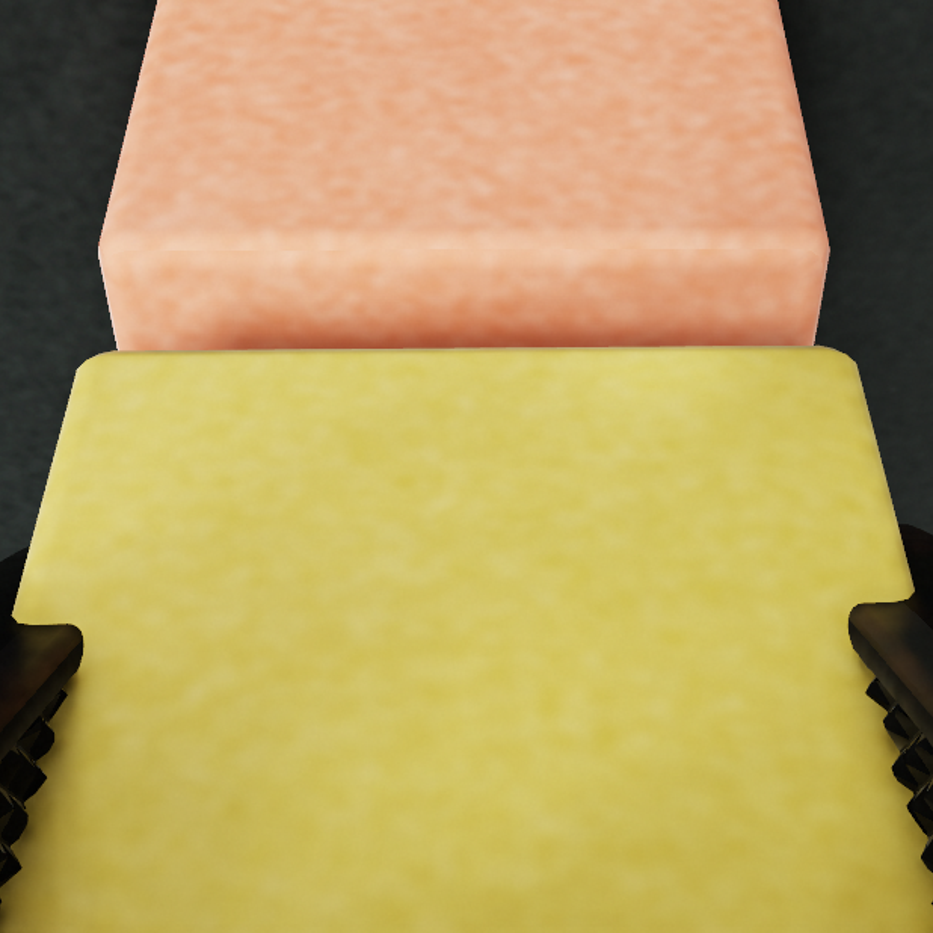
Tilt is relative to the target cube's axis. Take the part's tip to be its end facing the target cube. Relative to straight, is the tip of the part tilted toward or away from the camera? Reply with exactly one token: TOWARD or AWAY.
AWAY

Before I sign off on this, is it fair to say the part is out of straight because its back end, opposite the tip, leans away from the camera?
No

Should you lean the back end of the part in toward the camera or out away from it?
away
